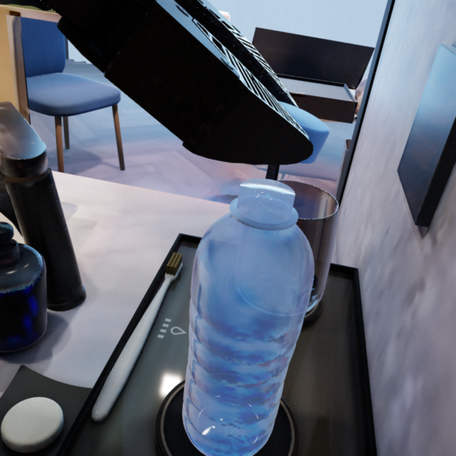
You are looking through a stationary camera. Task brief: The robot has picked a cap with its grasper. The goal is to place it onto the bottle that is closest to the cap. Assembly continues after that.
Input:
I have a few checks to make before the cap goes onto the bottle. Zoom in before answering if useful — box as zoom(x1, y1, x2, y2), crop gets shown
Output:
zoom(190, 100, 340, 250)
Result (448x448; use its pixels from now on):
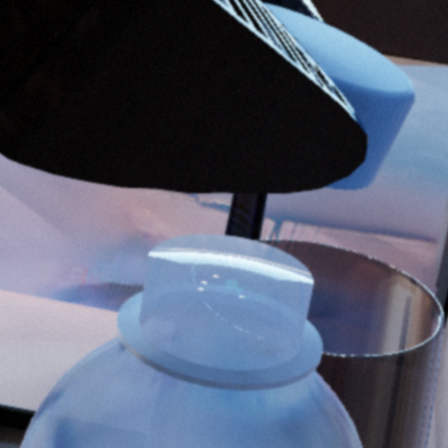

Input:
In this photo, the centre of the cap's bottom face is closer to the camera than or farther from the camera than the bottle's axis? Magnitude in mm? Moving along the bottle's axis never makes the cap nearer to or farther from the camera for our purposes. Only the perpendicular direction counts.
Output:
2.4 mm closer

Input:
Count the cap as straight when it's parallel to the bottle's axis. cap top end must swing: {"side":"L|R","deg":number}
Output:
{"side":"L","deg":14}

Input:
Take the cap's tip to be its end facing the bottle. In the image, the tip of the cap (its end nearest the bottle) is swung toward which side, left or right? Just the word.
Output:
left

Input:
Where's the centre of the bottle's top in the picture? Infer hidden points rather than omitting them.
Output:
[230, 269]

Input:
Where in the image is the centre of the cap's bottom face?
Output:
[276, 135]

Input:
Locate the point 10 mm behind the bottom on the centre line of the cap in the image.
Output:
[305, 70]

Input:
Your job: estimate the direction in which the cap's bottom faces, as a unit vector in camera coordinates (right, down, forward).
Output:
[-0.35, 0.81, 0.48]

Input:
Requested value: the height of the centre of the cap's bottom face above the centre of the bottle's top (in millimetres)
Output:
22.6

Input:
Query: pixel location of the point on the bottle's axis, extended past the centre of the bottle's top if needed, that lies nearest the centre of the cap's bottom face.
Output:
[255, 126]

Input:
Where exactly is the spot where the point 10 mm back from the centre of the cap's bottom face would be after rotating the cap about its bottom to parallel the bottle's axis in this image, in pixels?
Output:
[288, 66]

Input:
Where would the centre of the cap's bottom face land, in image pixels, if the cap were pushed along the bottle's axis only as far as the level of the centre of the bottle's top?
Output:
[249, 280]
